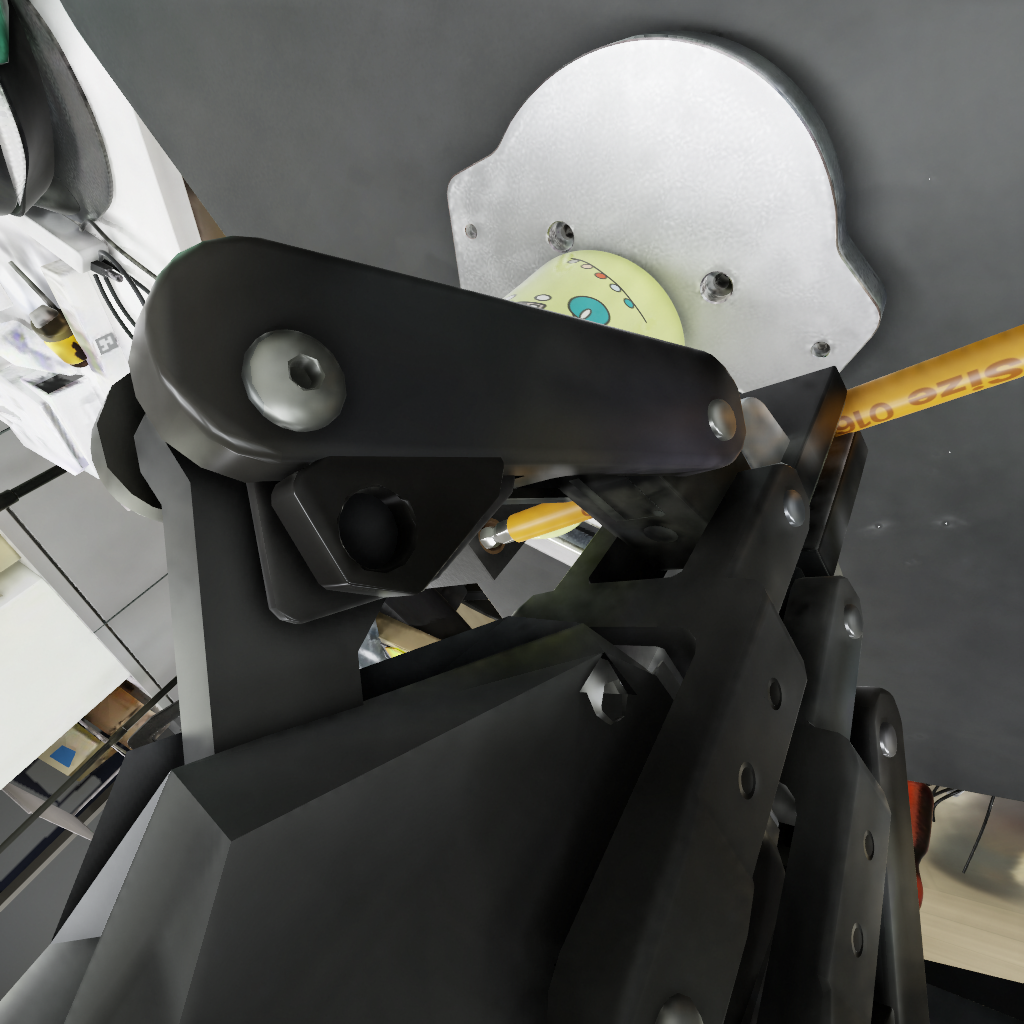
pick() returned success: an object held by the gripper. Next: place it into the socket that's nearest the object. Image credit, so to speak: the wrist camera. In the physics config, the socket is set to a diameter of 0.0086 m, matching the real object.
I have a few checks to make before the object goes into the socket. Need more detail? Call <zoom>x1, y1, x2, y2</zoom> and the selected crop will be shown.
<zoom>440, 470, 580, 610</zoom>
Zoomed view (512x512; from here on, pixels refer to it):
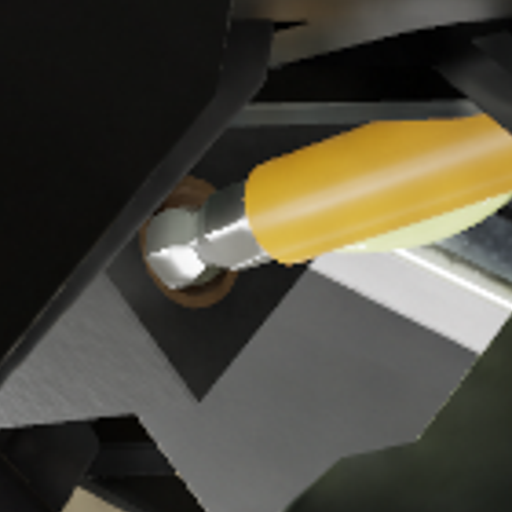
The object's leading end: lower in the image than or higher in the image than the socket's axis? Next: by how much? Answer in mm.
0.5 mm lower
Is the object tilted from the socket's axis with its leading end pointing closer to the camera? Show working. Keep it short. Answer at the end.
If it were straight, the object would be seen about 40° from end-on
It's seen about 49° from end-on
Its rear end leans 49 - 40 = 9° farther from the camera, so its leading end points closer to the camera
Answer: yes
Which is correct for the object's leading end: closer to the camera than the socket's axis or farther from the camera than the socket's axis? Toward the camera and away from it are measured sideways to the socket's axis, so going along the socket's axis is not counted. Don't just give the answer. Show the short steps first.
Leading end at [164, 253], socket at [192, 241]
Gap along the axis ≈ 0.9 mm
Pushed straight in, it lands at [157, 255]
Its miss has a component of 36.7 px closer to the camera
Scale that way ≈ 9.8 px/mm
Offset = 36.7 / 9.8 = 3.7 mm
Answer: closer
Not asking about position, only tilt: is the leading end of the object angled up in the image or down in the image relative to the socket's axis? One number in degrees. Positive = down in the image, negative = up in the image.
+7
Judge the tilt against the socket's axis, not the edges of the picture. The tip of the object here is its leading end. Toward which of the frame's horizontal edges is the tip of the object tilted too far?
Toward the bottom edge
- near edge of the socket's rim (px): [150, 249]
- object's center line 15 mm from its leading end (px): [312, 201]
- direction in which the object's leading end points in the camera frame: [-0.74, 0.28, 0.61]
